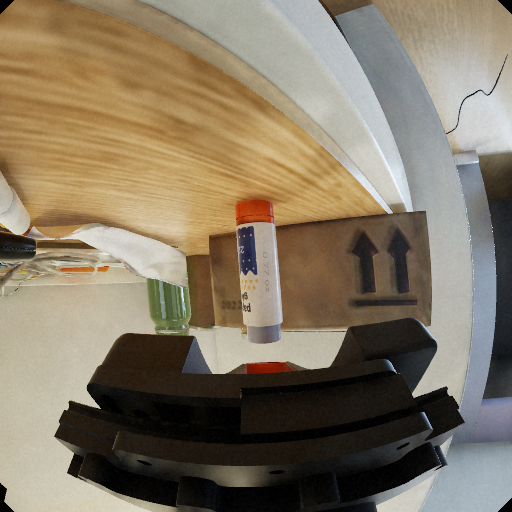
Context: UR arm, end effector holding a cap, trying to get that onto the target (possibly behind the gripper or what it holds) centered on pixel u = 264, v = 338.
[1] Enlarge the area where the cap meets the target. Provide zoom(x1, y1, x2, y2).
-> zoom(220, 300, 320, 400)
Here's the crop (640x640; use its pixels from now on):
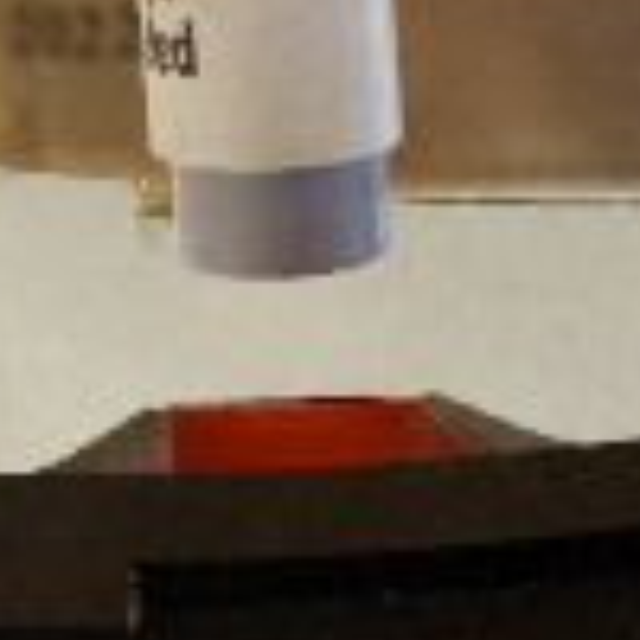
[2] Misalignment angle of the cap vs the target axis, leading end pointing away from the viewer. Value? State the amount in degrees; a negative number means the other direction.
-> 20
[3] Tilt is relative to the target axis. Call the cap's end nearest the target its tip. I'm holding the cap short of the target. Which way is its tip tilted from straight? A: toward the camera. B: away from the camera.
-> B
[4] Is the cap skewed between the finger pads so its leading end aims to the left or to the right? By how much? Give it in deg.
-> Right, 1 deg
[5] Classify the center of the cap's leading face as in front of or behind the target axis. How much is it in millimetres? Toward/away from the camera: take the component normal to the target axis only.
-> Can't tell exactly from this view: somewhere between 2.0 mm in front and 9.0 mm behind. I'd look again from closer, or from another side.
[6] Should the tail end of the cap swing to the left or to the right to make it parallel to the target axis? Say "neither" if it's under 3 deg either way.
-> neither
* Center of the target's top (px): (284, 249)
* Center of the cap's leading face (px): (291, 401)
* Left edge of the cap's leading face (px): (163, 403)
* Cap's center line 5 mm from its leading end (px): (293, 447)
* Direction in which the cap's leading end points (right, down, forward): [-0.02, -0.92, 0.39]
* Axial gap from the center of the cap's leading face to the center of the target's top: 17.1 mm
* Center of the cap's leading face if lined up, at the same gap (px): (292, 401)
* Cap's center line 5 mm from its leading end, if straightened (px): (294, 443)
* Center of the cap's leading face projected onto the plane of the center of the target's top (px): (283, 249)
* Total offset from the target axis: 0.1 mm
